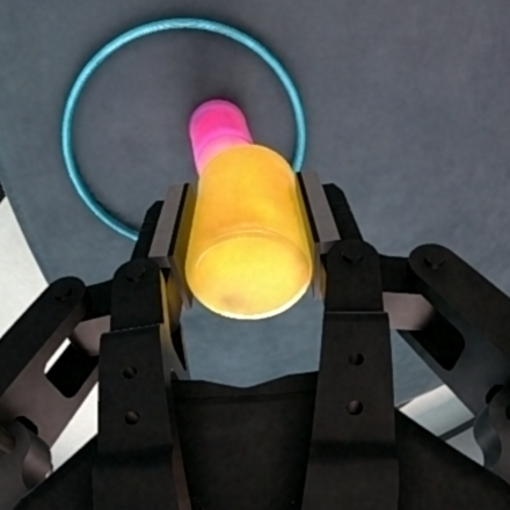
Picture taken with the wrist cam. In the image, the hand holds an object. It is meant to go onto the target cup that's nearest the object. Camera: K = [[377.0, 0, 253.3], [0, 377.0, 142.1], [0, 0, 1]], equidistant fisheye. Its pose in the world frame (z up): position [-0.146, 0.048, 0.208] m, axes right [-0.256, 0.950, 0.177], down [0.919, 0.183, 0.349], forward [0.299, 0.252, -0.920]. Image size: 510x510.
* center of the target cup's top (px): (228, 165)
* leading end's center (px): (247, 189)
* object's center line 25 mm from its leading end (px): (247, 225)
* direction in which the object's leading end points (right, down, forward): [-0.02, -0.36, 0.93]
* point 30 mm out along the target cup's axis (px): (237, 197)
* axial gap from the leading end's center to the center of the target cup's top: 28.4 mm
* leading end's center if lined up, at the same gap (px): (236, 195)
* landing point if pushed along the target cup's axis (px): (236, 160)
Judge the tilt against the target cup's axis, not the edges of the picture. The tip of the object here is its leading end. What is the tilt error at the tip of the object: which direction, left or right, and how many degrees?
Right, 9°
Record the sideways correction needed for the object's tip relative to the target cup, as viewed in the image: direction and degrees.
Left, 9°
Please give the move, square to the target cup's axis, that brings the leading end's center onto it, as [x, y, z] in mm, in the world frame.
[3.0, -3.3, 0.0]
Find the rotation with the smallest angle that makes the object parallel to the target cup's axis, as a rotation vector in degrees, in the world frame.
[-8, -2, 0]
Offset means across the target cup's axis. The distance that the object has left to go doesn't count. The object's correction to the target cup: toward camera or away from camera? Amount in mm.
Away from camera, 1.0 mm.
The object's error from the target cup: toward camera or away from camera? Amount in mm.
Toward camera, 1.0 mm.
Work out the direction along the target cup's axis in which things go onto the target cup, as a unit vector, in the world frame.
[0.00, 0.00, -1.00]
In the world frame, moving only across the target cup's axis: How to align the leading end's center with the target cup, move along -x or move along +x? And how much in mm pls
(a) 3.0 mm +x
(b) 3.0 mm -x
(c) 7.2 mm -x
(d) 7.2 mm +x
a
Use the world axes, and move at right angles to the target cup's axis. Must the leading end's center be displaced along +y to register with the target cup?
no
